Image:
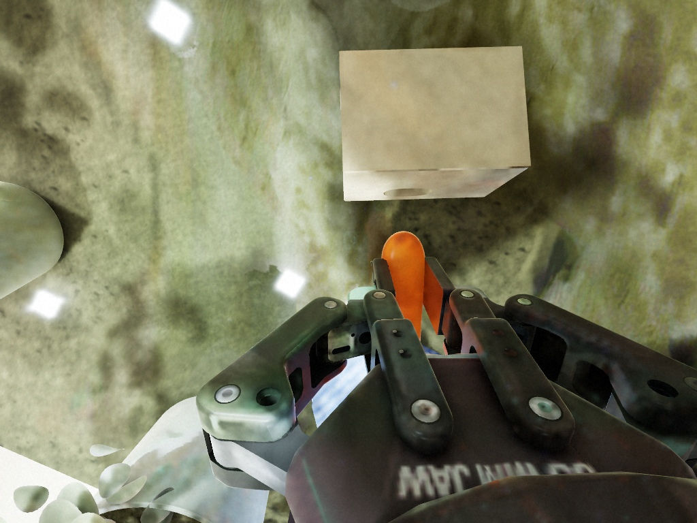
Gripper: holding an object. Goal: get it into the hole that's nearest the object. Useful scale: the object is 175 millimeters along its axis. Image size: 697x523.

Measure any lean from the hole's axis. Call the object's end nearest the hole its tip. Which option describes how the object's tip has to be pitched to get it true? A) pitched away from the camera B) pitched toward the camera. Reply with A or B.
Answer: A
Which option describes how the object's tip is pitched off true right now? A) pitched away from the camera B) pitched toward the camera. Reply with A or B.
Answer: B
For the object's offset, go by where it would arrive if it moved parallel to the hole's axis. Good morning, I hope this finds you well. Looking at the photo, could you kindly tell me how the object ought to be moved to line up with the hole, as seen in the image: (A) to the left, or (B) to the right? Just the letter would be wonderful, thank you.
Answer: B
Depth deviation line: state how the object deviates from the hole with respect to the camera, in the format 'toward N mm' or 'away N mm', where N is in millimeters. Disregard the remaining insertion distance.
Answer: away 12.4 mm
